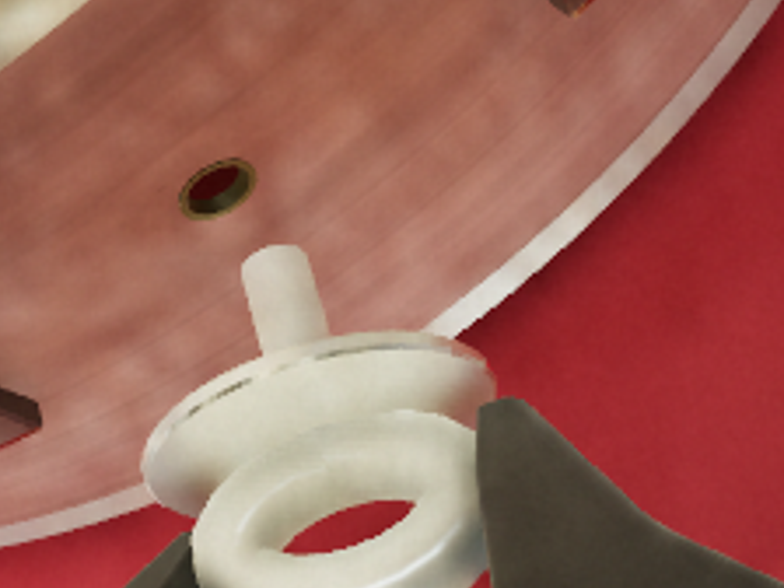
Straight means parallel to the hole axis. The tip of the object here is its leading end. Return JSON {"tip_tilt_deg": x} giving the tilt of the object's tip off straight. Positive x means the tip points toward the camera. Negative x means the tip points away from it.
{"tip_tilt_deg": -4}
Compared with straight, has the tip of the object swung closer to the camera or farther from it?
farther
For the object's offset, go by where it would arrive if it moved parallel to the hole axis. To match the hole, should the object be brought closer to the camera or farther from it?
Farther
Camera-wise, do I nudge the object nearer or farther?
farther
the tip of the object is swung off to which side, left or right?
right
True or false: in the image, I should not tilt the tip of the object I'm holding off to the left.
False
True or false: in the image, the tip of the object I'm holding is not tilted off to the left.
True
